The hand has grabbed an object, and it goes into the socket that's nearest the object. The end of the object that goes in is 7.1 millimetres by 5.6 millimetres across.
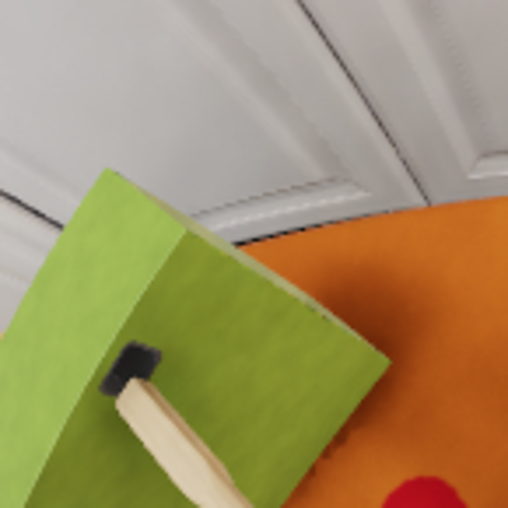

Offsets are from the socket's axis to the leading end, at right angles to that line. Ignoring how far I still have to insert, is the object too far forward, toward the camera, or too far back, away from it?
It's too far back.

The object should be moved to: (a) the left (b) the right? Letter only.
b

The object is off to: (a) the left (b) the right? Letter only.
a
